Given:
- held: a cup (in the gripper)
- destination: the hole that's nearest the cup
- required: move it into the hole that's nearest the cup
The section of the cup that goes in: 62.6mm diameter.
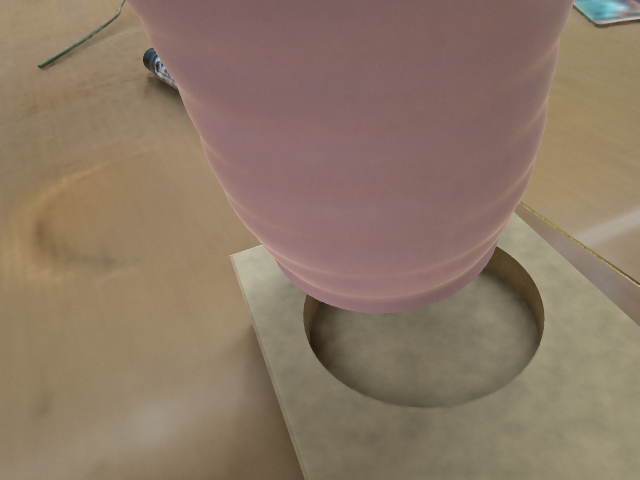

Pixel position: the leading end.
(381, 220)
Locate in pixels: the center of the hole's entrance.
(418, 302)
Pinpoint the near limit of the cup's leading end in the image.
(383, 315)
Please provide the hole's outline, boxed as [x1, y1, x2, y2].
[303, 227, 544, 406]
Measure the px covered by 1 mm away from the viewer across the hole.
2.8
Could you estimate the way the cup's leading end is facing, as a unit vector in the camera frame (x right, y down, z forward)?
[0.13, 0.65, 0.75]
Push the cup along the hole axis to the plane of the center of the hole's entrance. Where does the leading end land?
(385, 276)
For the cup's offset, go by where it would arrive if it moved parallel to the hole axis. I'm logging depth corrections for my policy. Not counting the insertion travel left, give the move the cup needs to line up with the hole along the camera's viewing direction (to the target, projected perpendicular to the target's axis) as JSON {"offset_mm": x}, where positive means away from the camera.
{"offset_mm": -10.5}
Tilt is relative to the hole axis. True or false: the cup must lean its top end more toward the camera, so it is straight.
False
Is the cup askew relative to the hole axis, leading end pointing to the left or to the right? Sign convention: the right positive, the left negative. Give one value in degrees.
-1
